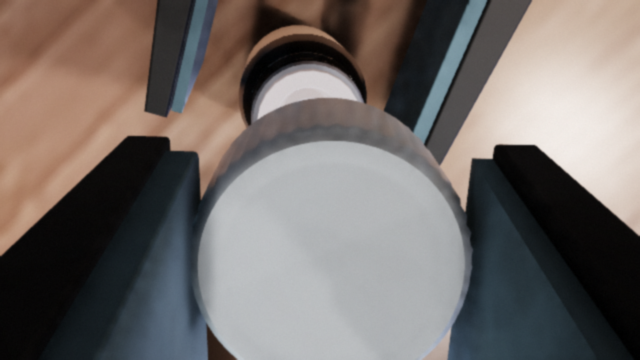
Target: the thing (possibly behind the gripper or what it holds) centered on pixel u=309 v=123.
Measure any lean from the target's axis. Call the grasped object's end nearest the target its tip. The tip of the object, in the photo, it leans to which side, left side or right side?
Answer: right

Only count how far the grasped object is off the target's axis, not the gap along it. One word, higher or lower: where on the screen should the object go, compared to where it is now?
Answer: higher

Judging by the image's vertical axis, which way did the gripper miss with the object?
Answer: Down

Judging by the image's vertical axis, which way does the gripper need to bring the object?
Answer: Up
